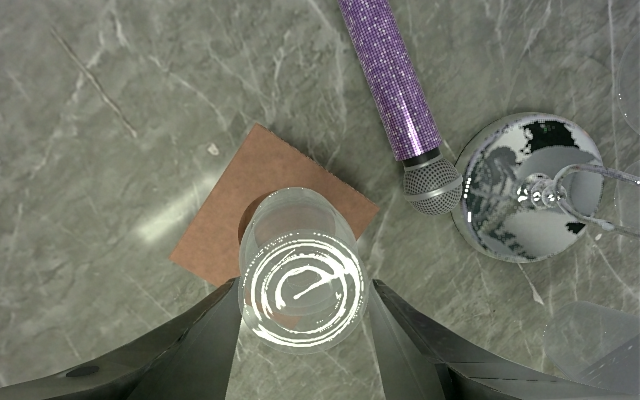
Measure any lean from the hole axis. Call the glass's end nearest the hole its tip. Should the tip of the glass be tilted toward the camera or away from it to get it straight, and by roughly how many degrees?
Toward the camera, 2°
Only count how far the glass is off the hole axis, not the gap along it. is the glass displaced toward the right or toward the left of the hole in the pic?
toward the right
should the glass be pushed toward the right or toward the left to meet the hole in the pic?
toward the left
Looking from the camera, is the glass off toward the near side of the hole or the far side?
Near side
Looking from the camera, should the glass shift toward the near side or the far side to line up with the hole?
Far side
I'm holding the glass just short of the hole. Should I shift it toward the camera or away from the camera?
I should shift it away from the camera.
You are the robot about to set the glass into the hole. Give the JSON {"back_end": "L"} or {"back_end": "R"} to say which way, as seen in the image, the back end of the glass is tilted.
{"back_end": "R"}
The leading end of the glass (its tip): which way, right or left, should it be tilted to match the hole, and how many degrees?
Right, 2°
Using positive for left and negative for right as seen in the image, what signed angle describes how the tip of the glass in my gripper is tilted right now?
2°
